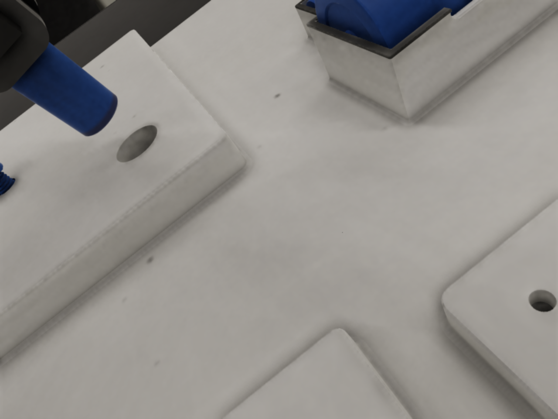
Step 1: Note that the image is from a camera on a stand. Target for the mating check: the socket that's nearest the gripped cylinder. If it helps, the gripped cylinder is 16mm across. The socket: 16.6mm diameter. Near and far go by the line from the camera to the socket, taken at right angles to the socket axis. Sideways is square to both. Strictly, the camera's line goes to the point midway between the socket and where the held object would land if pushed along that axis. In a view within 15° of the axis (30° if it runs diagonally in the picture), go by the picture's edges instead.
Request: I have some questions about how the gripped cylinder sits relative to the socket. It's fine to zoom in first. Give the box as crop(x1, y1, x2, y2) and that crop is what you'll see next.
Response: crop(0, 30, 170, 200)
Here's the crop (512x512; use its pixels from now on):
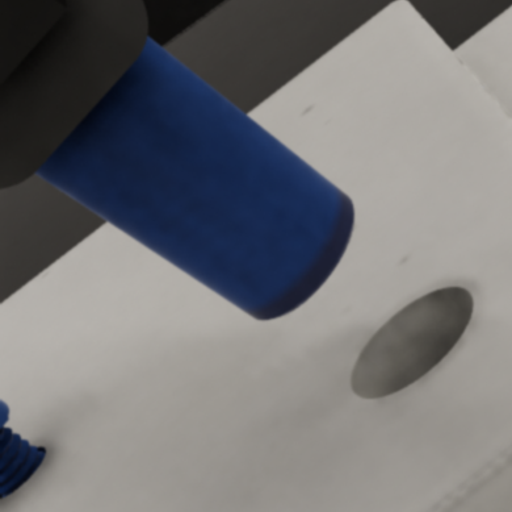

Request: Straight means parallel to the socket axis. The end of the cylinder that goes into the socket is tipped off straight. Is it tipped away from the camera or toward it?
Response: away

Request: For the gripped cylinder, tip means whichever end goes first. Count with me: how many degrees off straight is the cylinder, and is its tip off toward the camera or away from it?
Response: 3.9 degrees, away from the camera.

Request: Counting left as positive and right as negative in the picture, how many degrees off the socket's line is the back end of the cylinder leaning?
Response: 9.2°

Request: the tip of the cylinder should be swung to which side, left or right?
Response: left

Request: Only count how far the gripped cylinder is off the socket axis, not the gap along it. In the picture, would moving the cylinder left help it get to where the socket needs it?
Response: No

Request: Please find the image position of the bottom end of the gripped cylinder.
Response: [303, 258]

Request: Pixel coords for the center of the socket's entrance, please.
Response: [410, 340]

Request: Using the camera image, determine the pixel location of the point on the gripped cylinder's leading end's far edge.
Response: [281, 236]

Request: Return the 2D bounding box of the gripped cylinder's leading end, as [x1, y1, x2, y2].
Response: [250, 196, 358, 323]

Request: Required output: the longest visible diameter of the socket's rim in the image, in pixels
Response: 151

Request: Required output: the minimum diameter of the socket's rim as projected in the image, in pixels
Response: 64

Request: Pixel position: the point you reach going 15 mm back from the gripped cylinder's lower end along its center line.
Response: [171, 162]

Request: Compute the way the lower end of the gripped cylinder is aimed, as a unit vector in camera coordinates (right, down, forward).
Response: [0.50, 0.43, 0.75]

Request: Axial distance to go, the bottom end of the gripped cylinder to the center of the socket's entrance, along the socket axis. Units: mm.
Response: 14.1 mm

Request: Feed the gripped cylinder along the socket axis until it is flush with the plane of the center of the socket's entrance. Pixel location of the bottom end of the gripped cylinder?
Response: [397, 351]
